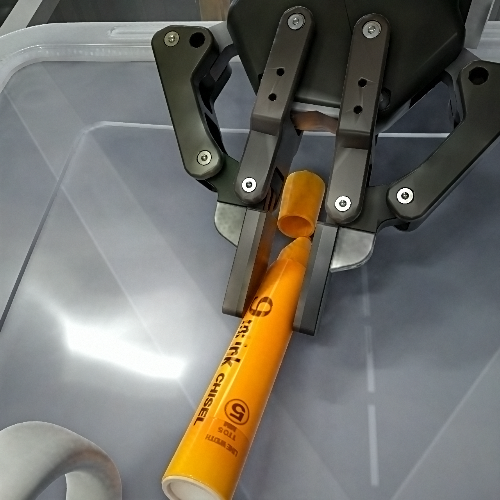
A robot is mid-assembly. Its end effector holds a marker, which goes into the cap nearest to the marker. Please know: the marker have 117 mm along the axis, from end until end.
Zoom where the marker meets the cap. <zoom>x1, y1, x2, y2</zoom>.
<zoom>230, 180, 350, 300</zoom>
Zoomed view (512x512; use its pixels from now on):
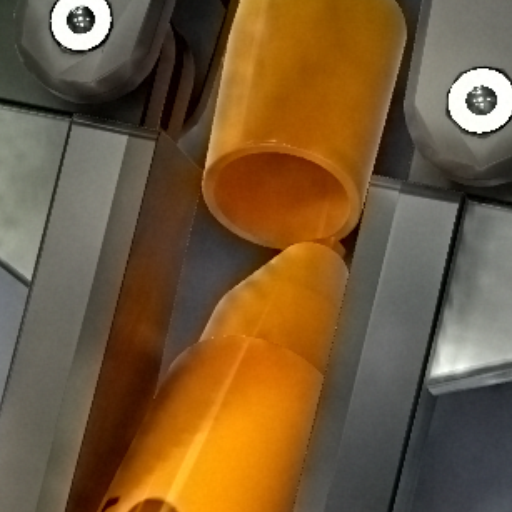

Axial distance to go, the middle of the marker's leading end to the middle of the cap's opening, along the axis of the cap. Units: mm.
4 mm

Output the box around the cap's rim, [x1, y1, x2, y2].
[212, 151, 349, 244]

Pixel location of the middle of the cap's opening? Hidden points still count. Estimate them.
(281, 199)

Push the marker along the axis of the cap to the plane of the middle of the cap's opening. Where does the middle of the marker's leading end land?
(328, 210)

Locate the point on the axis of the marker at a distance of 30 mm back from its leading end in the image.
(236, 438)

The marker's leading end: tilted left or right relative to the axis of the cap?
Right

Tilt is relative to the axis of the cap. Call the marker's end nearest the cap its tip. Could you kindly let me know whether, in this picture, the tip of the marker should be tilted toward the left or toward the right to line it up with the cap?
The tip should be tilted toward the left.

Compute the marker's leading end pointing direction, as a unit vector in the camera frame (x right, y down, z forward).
[0.33, -0.59, 0.73]

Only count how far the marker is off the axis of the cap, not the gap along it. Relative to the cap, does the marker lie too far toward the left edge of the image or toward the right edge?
It lies too far toward the right edge.

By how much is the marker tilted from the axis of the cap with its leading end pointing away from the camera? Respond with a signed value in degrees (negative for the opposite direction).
+12

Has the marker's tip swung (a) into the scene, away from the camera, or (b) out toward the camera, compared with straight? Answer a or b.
a

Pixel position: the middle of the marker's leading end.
(322, 242)

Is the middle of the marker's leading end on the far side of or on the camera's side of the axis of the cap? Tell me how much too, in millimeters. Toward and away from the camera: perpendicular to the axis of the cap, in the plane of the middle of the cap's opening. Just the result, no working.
0 mm
